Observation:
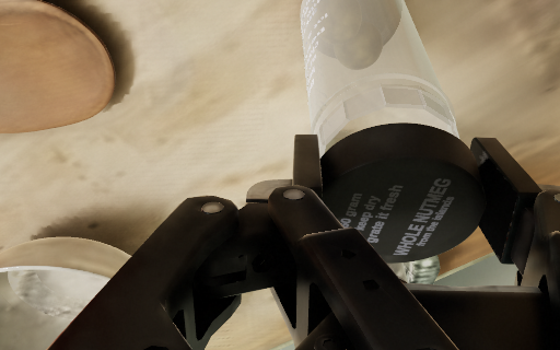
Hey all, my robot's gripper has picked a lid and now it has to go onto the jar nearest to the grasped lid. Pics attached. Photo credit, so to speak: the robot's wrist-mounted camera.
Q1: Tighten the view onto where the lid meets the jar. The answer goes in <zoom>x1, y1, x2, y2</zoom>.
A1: <zoom>290, 70, 530, 310</zoom>
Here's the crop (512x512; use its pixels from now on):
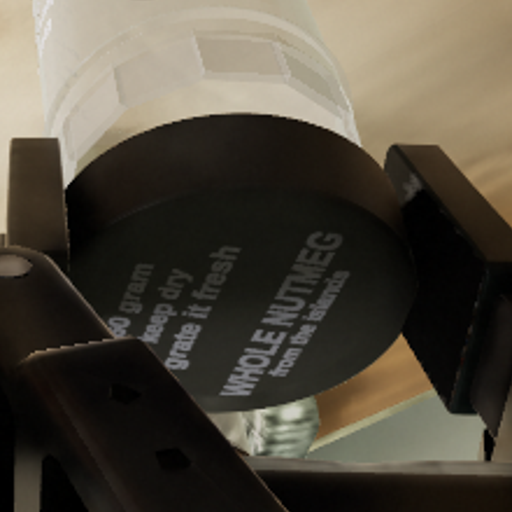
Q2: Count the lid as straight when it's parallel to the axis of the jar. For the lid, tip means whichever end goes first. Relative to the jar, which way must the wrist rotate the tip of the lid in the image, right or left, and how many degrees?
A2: Left, 6 degrees
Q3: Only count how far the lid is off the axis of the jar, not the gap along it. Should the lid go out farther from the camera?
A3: No
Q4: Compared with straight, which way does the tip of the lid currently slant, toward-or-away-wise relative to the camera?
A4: Toward the camera
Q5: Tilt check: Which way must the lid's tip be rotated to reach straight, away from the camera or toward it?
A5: The tip must be rotated 3° away from the camera.
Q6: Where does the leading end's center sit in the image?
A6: (219, 241)
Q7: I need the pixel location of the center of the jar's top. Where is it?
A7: (210, 197)
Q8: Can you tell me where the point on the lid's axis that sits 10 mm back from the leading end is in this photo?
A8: (226, 295)
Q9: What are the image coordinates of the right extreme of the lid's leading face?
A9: (402, 207)
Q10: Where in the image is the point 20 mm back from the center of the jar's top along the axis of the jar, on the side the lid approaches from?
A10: (240, 300)
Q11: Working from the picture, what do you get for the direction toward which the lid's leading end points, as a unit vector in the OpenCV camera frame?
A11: [0.04, -0.74, 0.67]
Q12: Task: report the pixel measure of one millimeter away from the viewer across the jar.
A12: 5.1
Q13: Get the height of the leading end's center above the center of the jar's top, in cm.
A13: 0.29
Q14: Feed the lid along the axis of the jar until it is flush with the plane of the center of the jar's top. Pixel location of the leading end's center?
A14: (215, 228)
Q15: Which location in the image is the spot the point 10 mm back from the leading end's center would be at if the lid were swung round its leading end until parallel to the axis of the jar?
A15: (233, 291)
